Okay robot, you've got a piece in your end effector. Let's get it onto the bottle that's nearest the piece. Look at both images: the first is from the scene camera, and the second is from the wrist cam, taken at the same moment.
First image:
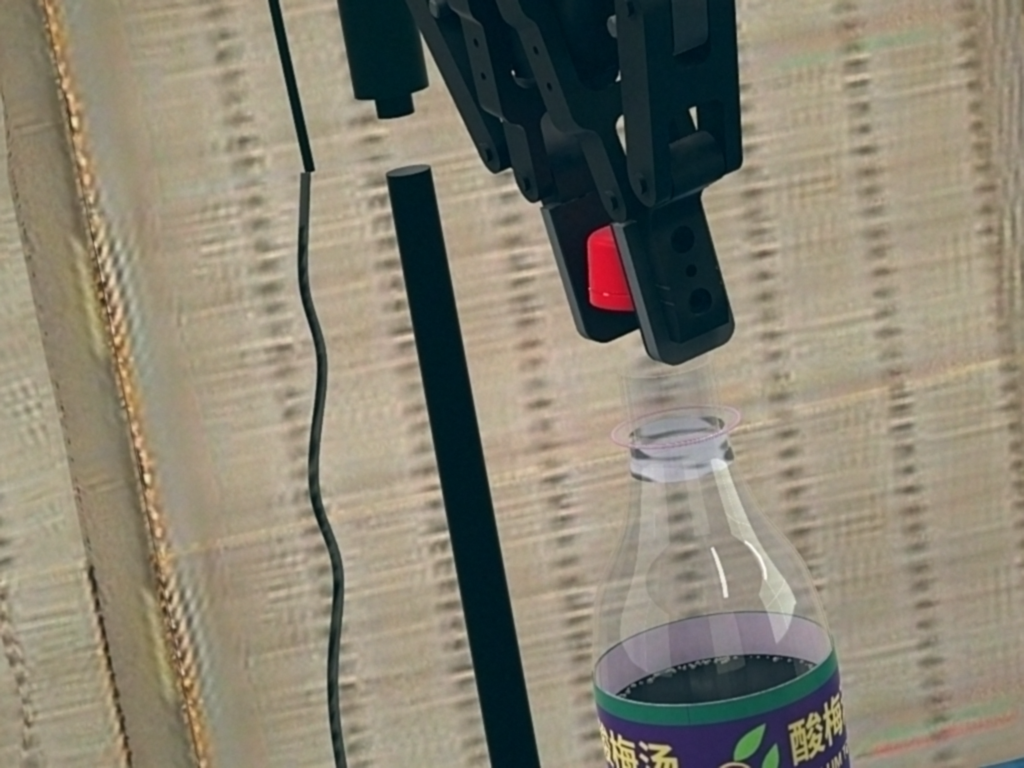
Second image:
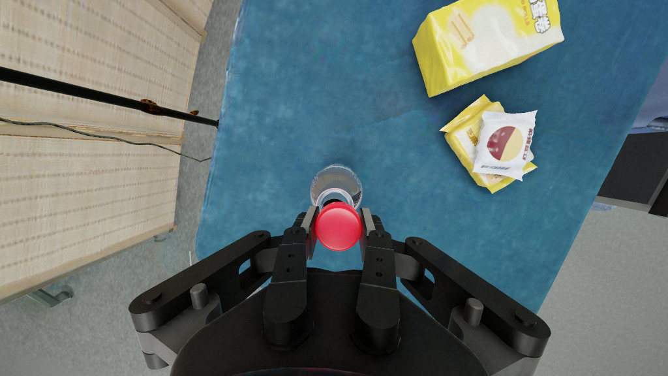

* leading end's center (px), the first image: (652, 297)
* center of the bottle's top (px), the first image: (665, 362)
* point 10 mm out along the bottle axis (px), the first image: (659, 324)
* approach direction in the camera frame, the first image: [0.17, 0.95, 0.26]
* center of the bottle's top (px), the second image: (334, 212)
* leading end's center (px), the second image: (338, 223)
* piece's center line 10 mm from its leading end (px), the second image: (338, 226)
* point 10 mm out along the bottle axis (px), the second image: (333, 215)
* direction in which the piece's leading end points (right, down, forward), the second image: [0.03, -0.06, 1.00]
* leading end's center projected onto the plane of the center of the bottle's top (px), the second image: (338, 215)
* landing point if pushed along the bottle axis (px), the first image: (663, 367)
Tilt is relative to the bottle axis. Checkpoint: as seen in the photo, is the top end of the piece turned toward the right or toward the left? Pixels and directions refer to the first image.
right
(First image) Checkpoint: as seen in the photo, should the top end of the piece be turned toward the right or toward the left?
left
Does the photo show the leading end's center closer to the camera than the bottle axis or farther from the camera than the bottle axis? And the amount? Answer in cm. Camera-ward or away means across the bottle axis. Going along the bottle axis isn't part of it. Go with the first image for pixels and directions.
0.45 cm closer
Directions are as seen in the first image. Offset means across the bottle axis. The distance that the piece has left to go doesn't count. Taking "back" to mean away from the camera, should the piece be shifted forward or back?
back
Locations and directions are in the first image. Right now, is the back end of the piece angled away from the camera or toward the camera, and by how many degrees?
Away from the camera, 2.6 degrees
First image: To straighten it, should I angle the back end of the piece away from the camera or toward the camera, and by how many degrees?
Toward the camera, 2.6 degrees
